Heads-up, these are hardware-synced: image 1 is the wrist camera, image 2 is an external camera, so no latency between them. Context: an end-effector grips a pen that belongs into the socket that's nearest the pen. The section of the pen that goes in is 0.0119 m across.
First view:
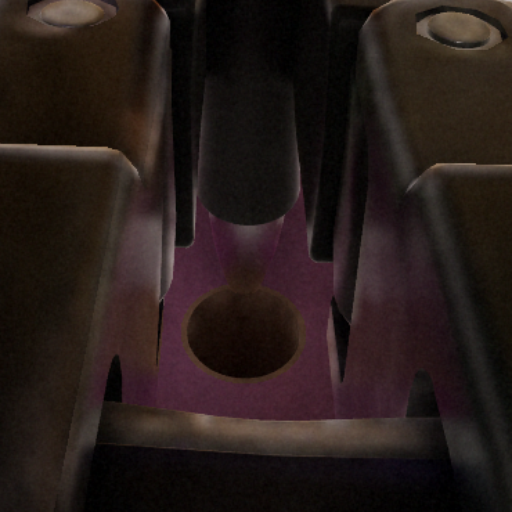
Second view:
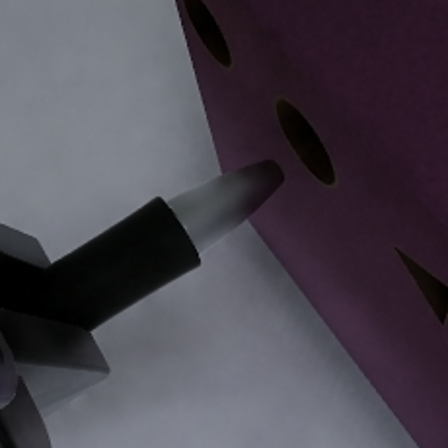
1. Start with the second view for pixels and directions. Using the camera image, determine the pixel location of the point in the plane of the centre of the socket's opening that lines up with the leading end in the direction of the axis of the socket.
(303, 153)
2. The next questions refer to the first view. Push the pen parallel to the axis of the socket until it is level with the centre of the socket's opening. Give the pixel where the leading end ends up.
(243, 307)
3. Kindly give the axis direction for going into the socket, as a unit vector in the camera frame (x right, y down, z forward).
[-0.01, 0.76, 0.65]
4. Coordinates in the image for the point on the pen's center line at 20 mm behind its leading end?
(248, 169)
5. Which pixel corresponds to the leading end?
(244, 285)
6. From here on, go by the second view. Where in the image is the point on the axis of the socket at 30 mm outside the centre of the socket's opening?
(124, 254)
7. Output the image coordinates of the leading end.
(278, 169)
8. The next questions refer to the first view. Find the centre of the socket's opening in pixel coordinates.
(243, 331)
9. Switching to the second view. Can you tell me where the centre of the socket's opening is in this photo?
(304, 142)
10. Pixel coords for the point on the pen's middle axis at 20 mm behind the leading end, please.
(162, 241)
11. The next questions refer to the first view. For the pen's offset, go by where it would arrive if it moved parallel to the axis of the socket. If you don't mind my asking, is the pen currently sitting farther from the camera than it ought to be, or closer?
farther
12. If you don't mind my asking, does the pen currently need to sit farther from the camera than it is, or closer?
closer
